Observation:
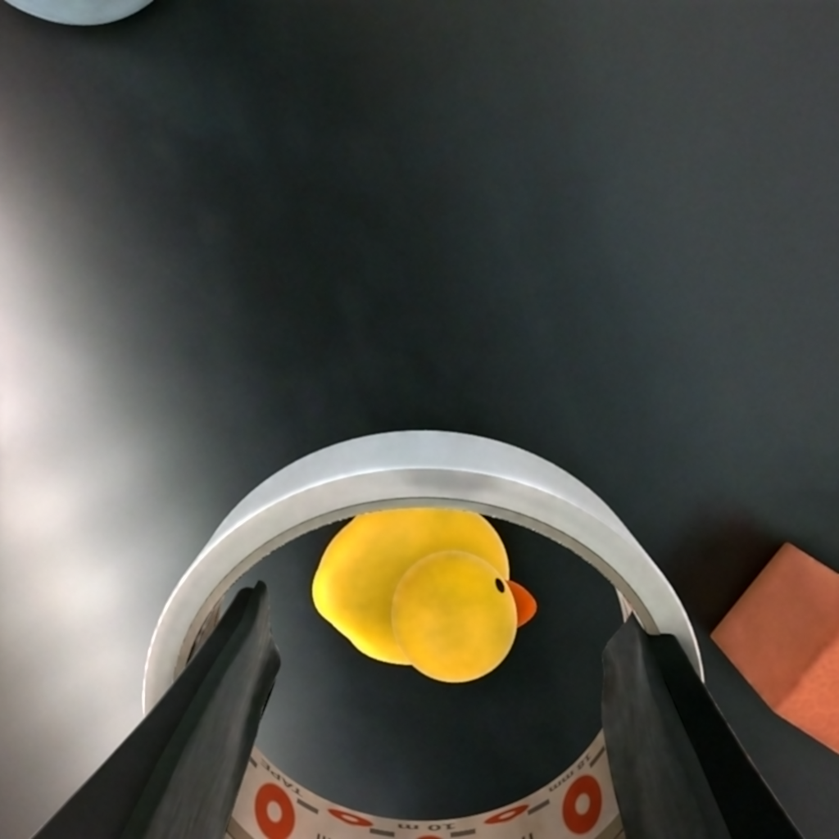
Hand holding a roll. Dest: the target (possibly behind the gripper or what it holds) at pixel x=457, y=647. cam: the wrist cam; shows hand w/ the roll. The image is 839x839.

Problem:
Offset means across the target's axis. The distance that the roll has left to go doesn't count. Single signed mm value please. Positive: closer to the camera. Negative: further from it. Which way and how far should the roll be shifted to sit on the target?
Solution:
-4.9
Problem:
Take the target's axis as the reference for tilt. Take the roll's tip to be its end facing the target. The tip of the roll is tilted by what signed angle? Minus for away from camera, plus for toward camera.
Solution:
+5°
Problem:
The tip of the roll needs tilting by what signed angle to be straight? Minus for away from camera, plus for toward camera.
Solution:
-5°
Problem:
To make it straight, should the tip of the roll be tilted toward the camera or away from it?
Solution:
The tip should be tilted 5° away from the camera.
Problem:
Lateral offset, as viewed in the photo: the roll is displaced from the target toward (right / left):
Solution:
Left
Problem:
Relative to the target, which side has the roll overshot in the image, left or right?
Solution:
Left
